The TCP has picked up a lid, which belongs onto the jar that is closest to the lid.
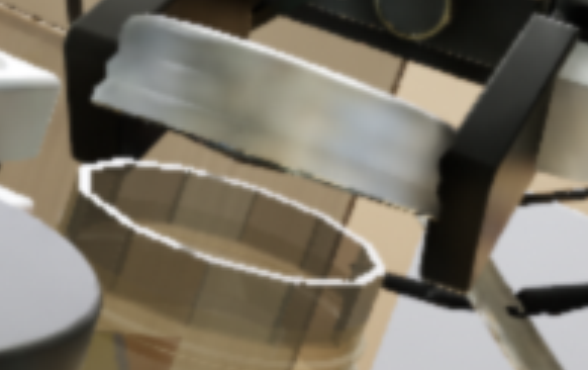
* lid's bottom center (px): (271, 164)
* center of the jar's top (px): (236, 219)
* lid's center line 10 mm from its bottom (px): (299, 88)
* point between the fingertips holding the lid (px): (264, 179)
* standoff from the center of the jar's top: 0.0077 m
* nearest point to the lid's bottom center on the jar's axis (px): (256, 162)
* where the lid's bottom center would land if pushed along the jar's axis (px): (250, 221)
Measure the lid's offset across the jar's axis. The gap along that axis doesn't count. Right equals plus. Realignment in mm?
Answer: -1.7 mm
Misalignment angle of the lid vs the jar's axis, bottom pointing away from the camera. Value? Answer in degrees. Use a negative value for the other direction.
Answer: -14
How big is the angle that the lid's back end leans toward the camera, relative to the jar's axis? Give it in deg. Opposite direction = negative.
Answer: -14
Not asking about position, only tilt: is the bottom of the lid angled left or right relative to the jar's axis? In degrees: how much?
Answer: 1 degree left
